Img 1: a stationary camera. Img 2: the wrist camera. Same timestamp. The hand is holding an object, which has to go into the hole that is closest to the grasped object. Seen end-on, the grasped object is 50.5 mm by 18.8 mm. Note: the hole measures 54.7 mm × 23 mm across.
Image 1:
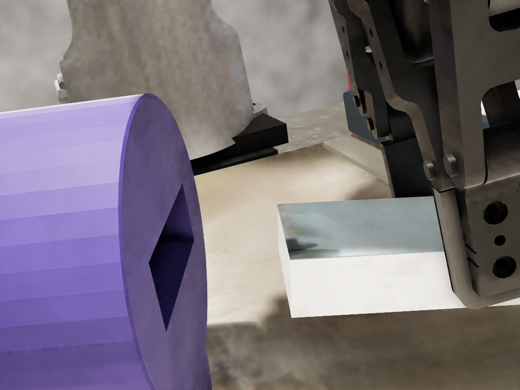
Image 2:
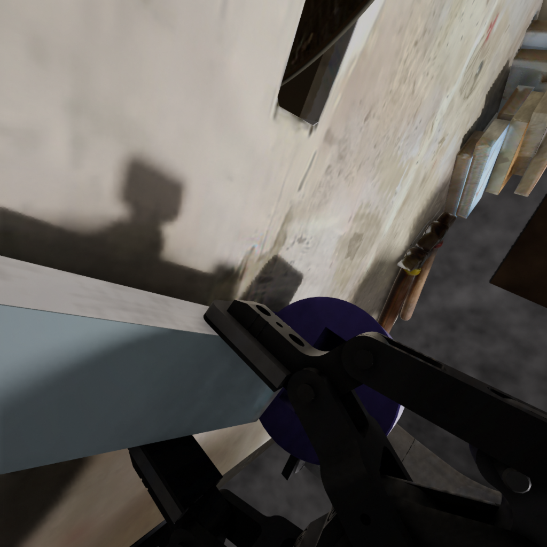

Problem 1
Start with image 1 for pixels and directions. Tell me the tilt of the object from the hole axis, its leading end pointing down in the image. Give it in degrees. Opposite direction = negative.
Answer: -3

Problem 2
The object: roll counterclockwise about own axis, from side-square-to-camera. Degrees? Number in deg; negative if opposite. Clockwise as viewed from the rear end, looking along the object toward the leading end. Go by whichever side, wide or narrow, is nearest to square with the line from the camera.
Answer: 23

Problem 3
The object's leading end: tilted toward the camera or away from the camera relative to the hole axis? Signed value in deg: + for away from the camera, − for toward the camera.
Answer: -7

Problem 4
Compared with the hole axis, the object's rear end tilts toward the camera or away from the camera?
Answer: away

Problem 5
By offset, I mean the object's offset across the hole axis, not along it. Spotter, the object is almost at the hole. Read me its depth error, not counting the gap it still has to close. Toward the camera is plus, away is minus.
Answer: -12.1 mm

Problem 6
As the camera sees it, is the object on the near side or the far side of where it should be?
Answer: the far side

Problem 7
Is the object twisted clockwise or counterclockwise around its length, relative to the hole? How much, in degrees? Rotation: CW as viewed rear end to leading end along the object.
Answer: clockwise, 6°
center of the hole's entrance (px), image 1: [175, 249]
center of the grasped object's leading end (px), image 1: [283, 254]
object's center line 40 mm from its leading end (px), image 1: [402, 248]
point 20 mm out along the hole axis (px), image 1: [237, 242]
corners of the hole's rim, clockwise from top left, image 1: [182, 182], [194, 239], [166, 332], [148, 262]
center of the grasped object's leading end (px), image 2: [273, 373]
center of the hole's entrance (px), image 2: [316, 373]
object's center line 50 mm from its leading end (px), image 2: [204, 372]
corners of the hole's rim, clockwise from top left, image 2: [325, 326], [356, 348], [306, 424], [278, 397]
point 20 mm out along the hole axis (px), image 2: [304, 373]
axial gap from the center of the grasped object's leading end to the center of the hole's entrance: 33.4 mm
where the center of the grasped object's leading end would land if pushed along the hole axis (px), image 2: [296, 373]
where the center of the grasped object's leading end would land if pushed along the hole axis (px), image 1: [185, 264]

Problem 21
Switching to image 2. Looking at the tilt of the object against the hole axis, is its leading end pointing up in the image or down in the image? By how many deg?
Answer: 0°
